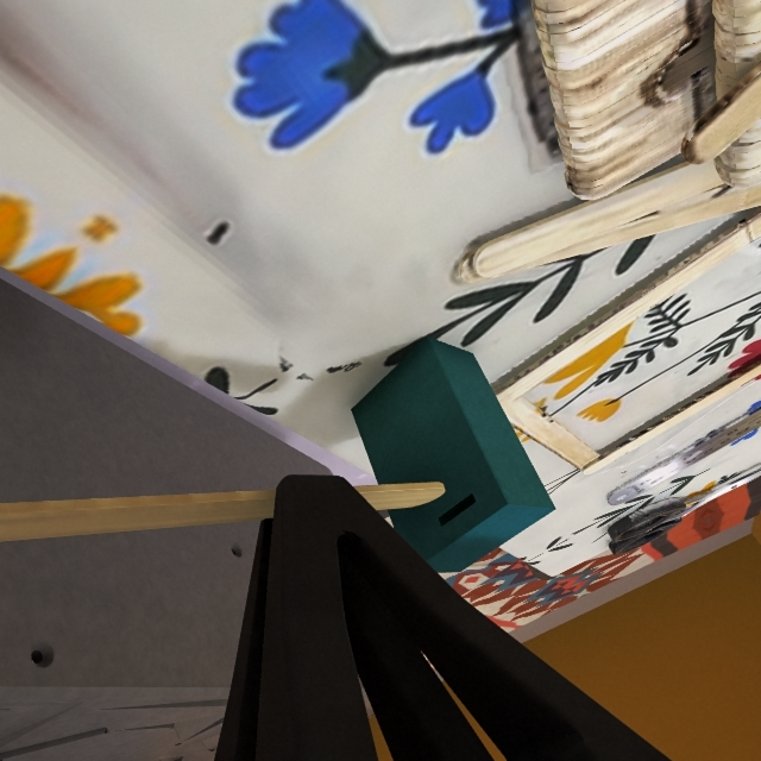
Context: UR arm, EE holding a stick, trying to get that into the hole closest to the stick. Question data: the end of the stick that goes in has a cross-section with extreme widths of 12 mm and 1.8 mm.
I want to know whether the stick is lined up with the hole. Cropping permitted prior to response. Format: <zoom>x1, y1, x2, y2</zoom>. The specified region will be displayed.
<zoom>350, 390, 510, 550</zoom>
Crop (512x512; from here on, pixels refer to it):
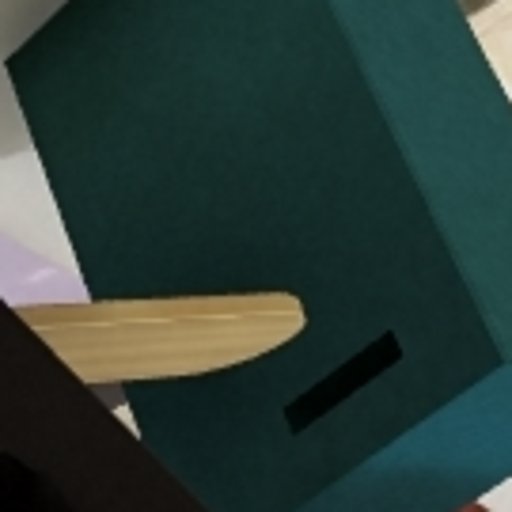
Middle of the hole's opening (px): (341, 383)
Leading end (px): (281, 331)
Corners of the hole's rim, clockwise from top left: (281, 408), (391, 328), (404, 356), (293, 436)
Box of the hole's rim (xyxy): [281, 328, 404, 436]
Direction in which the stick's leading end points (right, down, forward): [0.77, 0.07, 0.64]
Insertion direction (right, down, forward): [0.71, 0.20, 0.68]
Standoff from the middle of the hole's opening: 1.0 cm
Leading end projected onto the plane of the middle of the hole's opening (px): (362, 340)
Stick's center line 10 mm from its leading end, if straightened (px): (192, 321)
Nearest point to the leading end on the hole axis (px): (260, 376)
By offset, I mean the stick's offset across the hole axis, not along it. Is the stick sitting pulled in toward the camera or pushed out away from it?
Pulled in toward the camera, 2 mm.
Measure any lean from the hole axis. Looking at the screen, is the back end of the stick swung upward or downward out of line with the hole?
downward
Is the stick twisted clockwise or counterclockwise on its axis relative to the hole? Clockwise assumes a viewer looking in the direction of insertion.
Clockwise
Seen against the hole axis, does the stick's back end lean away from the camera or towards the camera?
Away
